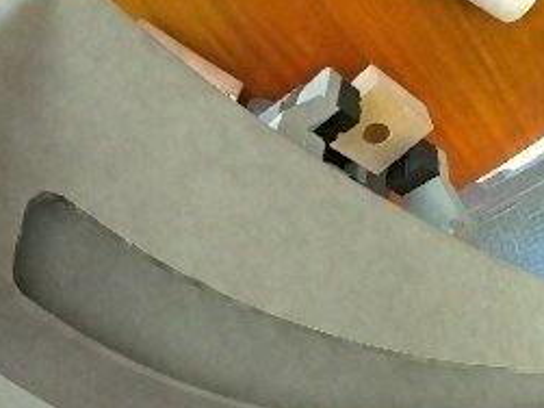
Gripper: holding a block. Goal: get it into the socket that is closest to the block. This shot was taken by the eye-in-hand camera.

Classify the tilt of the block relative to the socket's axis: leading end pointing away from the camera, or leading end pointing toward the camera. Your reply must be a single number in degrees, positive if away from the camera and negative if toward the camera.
-17
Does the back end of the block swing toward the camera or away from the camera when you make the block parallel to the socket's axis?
toward
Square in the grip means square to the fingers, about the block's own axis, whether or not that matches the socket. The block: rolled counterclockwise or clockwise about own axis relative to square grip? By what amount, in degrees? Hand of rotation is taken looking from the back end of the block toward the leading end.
counterclockwise, 1°
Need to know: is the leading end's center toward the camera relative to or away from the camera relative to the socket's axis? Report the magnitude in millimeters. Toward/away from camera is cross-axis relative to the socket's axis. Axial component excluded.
toward, 2.2 mm
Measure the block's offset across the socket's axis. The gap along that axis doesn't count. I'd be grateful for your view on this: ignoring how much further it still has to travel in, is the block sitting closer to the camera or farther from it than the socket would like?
closer
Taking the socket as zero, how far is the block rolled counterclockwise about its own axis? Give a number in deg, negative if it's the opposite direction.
+1
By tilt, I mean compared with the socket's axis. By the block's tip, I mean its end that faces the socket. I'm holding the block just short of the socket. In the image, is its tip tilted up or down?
Down
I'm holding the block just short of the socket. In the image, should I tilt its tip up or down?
Up
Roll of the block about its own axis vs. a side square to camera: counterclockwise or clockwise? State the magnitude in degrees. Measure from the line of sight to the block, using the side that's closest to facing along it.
counterclockwise, 30°
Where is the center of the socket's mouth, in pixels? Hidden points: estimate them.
[340, 150]
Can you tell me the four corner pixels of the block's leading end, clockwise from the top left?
[318, 114], [373, 151], [377, 176], [316, 138]
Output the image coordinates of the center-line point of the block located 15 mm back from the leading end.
[374, 121]
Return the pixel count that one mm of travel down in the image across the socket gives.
2.5
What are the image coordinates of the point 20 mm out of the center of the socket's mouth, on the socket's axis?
[374, 133]
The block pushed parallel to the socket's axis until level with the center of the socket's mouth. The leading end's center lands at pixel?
[336, 151]
